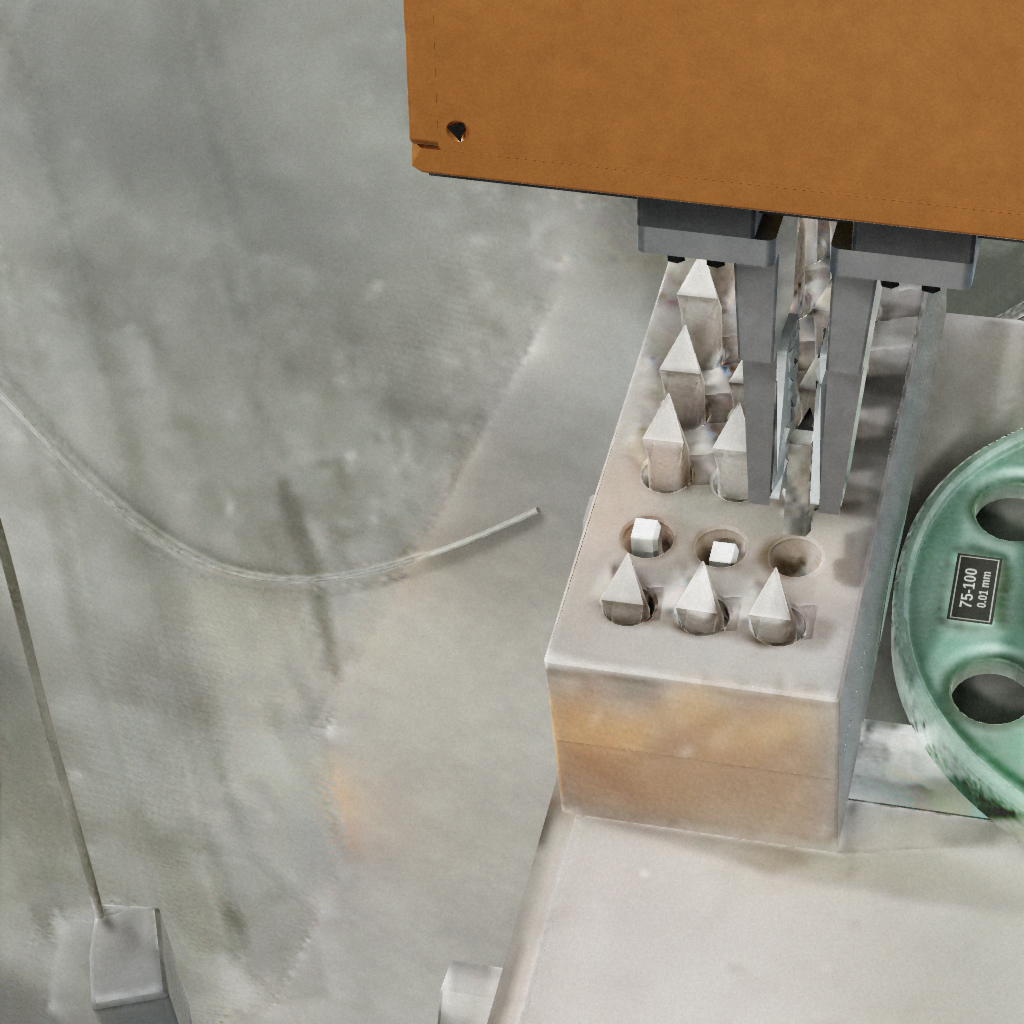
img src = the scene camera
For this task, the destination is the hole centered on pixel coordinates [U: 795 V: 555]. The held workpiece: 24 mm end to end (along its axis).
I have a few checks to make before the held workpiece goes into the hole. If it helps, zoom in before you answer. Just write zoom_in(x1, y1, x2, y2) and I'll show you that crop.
zoom_in(640, 320, 920, 600)
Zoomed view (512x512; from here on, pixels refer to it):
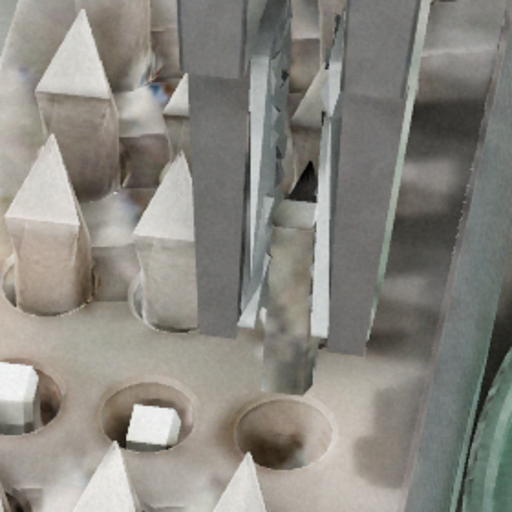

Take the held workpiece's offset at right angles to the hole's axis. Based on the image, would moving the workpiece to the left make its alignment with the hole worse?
No

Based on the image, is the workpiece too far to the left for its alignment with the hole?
No

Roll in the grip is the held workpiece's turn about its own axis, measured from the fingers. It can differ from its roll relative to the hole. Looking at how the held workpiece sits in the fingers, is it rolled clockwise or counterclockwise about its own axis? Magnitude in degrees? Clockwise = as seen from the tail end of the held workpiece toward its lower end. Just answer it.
counterclockwise, 2 degrees

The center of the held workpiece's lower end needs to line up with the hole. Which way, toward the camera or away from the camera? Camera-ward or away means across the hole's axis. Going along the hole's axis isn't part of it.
away

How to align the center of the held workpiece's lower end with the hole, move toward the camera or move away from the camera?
away

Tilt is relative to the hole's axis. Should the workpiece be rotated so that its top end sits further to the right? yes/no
no

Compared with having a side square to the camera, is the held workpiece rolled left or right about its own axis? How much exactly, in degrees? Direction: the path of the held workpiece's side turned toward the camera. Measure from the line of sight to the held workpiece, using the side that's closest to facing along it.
left, 5 degrees

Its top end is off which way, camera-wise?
Away from the camera.
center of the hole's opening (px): [283, 430]
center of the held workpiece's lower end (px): [289, 379]
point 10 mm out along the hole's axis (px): [283, 375]
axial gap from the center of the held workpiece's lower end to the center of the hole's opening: 16 mm
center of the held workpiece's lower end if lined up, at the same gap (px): [283, 343]
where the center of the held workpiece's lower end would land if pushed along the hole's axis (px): [289, 467]
